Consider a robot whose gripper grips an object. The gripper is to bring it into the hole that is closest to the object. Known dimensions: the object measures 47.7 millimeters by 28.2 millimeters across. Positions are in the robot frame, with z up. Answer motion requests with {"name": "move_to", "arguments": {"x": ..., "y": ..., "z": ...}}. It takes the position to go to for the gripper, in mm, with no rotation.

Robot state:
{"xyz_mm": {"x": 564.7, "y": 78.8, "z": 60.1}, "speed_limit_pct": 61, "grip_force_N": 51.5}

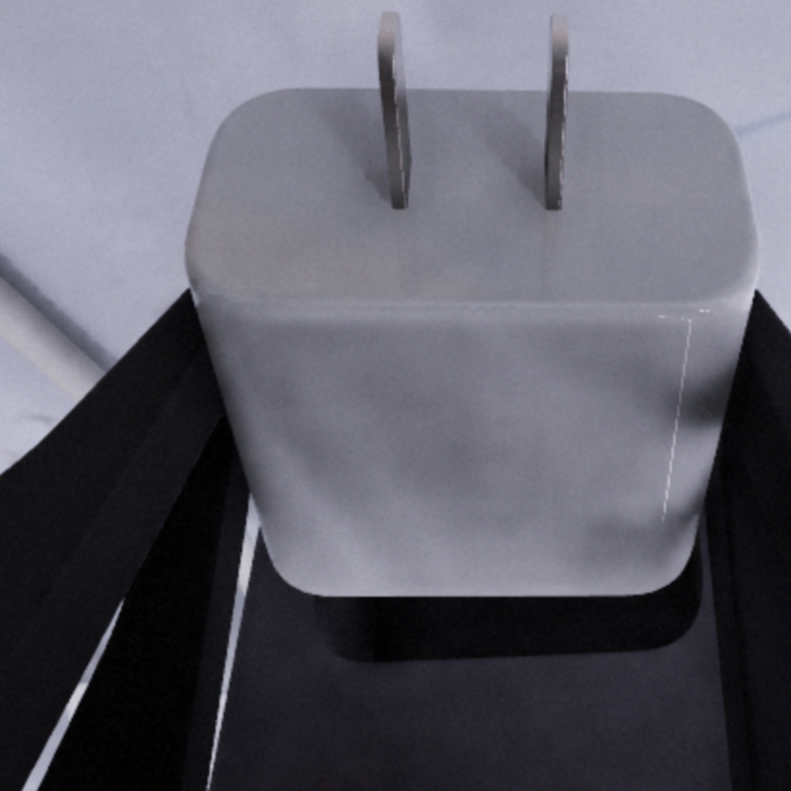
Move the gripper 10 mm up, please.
{"name": "move_to", "arguments": {"x": 564.7, "y": 78.8, "z": 70.1}}
